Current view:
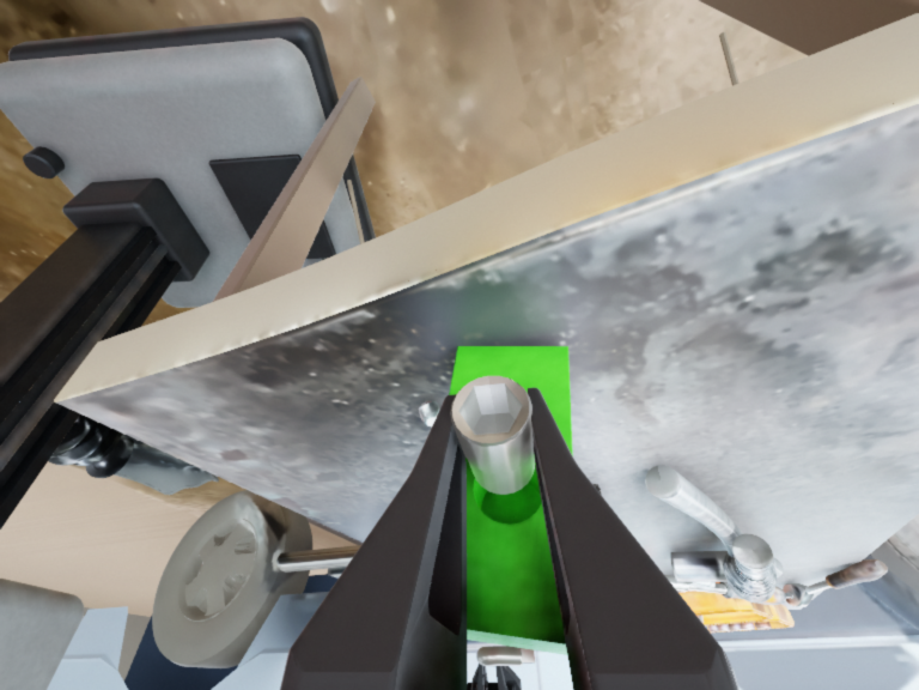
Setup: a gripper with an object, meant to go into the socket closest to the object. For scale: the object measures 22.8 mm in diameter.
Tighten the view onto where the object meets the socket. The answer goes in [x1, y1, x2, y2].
[420, 370, 590, 540]
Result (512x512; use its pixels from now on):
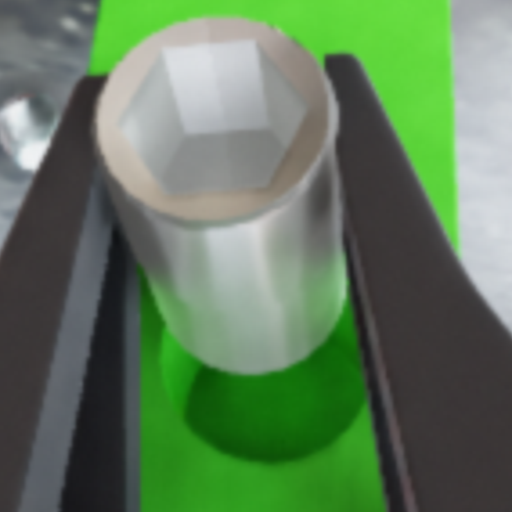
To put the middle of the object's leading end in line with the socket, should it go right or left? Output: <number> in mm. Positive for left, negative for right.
-0.3
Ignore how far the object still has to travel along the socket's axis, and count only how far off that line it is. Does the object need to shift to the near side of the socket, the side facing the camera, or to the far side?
near
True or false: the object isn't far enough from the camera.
False
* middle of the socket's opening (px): (266, 352)
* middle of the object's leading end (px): (250, 281)
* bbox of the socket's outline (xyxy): [160, 252, 374, 464]
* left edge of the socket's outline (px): (160, 370)
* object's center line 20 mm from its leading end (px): (232, 202)
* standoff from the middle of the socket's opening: 3.5 mm
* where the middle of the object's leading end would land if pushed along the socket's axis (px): (252, 293)
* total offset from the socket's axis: 7.1 mm
